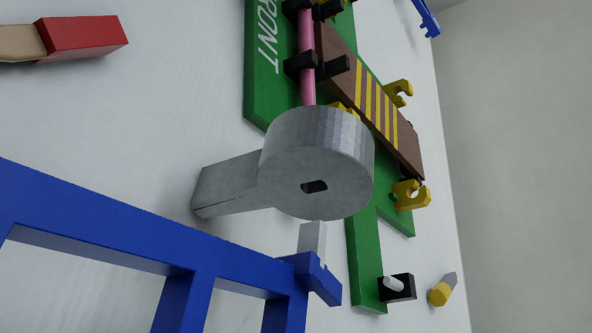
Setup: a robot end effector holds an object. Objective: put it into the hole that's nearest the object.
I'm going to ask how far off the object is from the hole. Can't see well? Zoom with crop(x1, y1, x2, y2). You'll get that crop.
crop(220, 133, 420, 333)
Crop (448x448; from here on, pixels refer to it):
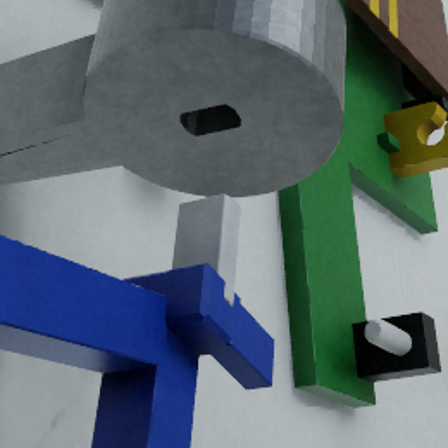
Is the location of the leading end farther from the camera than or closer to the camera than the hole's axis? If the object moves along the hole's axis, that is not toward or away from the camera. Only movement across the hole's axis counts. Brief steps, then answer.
Leading end at (210, 207), hole at (210, 120)
Gap along the axis ≈ 20.1 mm
Pushed straight in, it lands at (221, 116)
Its miss has a component of 5.5 px closer to the camera
Scale that way ≈ 3.54 px/mm
Offset = 5.5 / 3.54 = 1.6 mm
So: Closer
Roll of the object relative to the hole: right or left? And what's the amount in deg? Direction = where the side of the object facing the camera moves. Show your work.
Across its leading end, its midline runs from (183, 212) to (237, 201)
Matched to the hole, that would run from (182, 212) to (238, 201)
So it's rolled about 2° left
So: Left, 2 degrees
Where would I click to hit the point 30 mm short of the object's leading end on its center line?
(193, 373)
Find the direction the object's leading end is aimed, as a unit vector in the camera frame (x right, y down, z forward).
[0.11, -0.76, 0.64]
